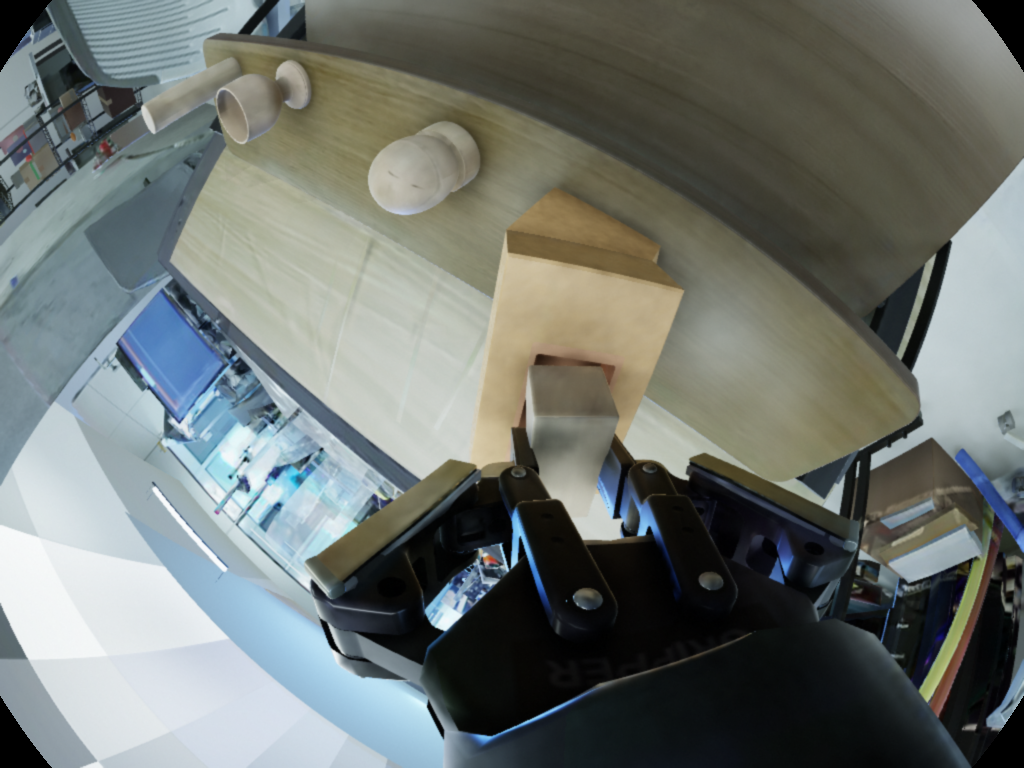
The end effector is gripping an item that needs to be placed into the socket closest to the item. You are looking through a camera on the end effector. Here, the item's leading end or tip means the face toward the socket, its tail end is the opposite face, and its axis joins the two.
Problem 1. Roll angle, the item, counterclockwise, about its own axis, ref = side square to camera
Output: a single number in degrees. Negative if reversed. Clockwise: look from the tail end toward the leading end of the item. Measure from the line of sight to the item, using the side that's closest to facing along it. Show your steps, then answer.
Across its leading end, its midline runs from (522, 422) to (589, 422)
Square to the camera, that would run from (522, 428) to (589, 416)
So it's rolled about 15° clockwise
So: -15

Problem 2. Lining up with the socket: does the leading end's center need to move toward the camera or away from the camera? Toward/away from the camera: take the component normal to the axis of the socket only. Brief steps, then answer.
Leading end at (556, 422), socket at (557, 422)
Gap along the axis ≈ 6.2 mm
Pushed straight in, it lands at (554, 414)
Its miss has a component of 8.9 px toward the camera
Scale that way ≈ 1.75 px/mm
Offset = 8.9 / 1.75 = 5.1 mm
So: away

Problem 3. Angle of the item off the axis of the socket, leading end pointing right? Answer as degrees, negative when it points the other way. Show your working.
Leading end at (556, 422)
20 mm back along its center line: (562, 457)
If it were straight, that would be at (561, 454)
The difference has a component of 0.2 px right
At about 2.55 px/mm, that's 0.2 / 2.55 = 0.1 mm
Its tail end leans asin(0.1 / 20) = 0° that way
So: 0

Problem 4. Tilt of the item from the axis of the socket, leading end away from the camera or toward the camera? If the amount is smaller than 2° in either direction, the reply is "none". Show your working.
Leading end at (556, 422)
20 mm back along its center line: (562, 457)
If it were straight, that would be at (561, 454)
The difference has a component of 3.2 px away from the camera
At about 1.81 px/mm, that's 3.2 / 1.81 = 1.8 mm
Its tail end leans asin(1.8 / 20) = 5° that way, so its leading end points toward the camera
So: toward

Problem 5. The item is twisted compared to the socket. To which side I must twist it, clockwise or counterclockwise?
Clockwise

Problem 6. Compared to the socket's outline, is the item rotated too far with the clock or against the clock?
against

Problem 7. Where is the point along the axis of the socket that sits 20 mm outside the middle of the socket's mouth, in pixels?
(563, 453)

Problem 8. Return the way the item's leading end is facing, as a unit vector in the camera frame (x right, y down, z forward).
[-0.05, -0.62, 0.78]

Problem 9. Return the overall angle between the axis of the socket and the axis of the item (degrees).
5°
